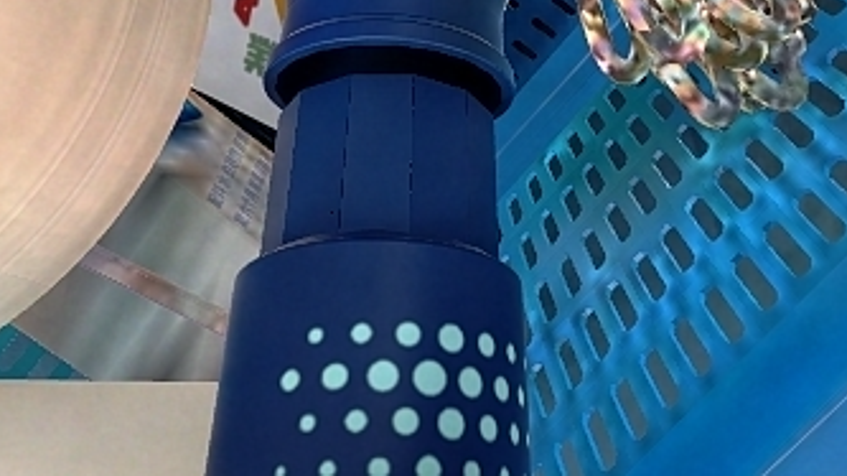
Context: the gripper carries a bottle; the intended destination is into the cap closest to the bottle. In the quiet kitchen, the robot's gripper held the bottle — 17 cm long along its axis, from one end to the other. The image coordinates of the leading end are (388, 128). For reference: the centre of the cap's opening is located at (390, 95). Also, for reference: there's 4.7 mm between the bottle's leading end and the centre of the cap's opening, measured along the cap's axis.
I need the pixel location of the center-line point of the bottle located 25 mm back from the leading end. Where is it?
(382, 254)
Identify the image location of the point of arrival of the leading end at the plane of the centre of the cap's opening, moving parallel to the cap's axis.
(390, 106)
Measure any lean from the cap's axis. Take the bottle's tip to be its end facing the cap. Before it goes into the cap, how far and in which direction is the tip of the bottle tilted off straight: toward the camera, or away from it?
7° away from the camera
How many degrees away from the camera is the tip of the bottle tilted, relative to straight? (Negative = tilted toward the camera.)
7°
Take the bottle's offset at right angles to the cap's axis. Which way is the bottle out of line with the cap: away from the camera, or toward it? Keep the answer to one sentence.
It is out of line away from the camera.
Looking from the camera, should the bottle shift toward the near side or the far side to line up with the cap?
Near side
